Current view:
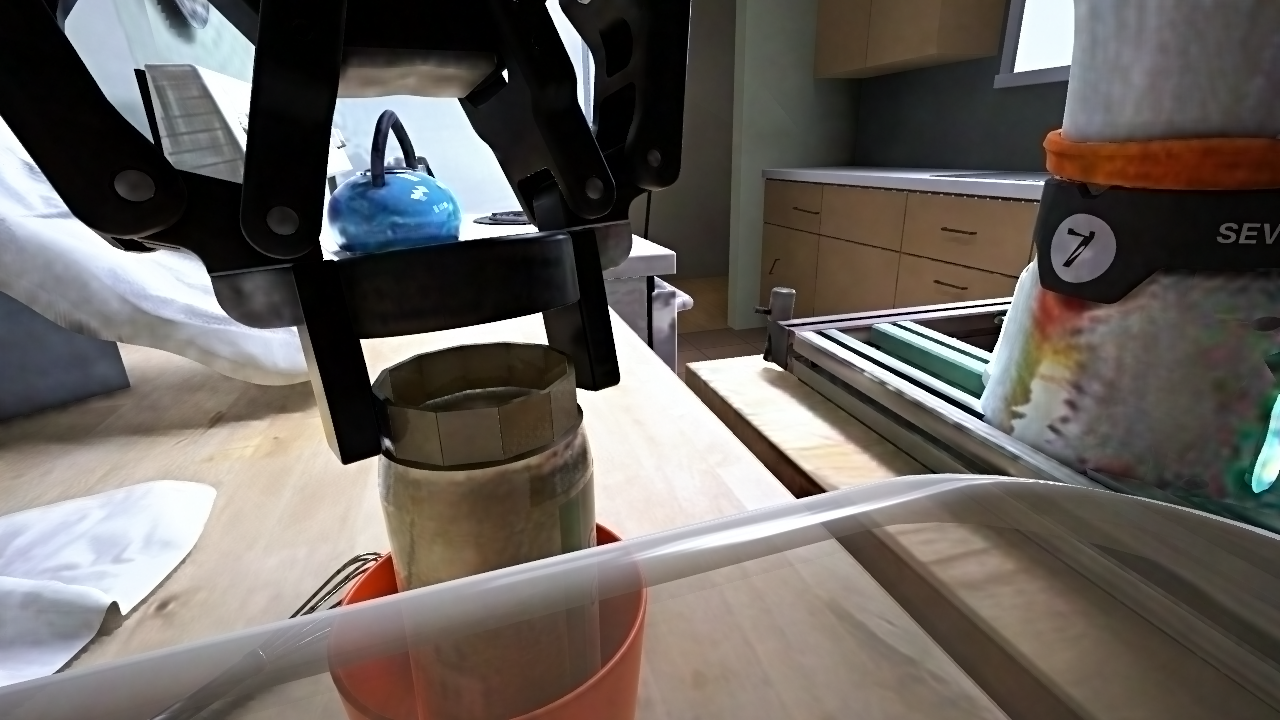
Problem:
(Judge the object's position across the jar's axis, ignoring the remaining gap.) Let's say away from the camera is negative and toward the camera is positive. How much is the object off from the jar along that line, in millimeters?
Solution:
-2.3 mm

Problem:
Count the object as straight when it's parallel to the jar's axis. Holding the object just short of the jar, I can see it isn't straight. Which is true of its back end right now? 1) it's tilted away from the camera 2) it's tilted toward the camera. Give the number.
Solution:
1

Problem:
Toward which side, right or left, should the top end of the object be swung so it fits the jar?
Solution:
right

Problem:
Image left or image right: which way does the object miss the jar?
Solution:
Image left

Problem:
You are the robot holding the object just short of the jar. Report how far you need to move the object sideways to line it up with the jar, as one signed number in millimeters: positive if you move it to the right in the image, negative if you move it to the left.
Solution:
+0.6 mm

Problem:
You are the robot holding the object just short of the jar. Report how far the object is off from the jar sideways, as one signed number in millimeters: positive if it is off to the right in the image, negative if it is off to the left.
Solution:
-0.6 mm
